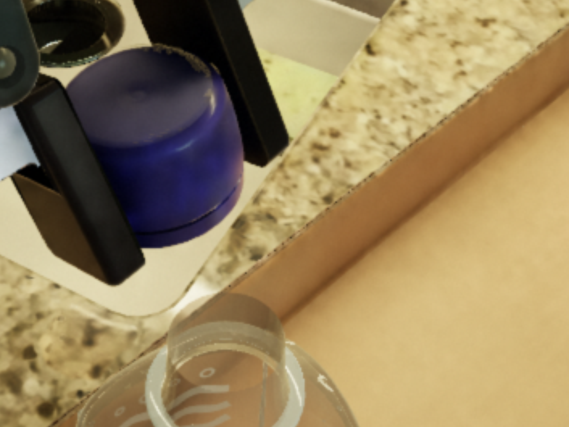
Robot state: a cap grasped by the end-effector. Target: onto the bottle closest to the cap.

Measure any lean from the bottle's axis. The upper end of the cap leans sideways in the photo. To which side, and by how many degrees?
Left, 8°

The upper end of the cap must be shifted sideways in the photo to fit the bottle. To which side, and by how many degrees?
Right, 8°

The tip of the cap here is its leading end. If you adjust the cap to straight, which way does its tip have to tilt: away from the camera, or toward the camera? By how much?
Away from the camera, 4 degrees

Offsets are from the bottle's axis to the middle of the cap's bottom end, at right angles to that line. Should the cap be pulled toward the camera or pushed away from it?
pulled

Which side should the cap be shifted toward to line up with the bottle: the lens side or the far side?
the lens side

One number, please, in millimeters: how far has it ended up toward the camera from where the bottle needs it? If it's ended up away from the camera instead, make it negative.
-11.7 mm

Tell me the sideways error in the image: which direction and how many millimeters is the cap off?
Left, 11.2 mm

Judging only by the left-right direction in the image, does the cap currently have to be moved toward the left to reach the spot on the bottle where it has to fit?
No
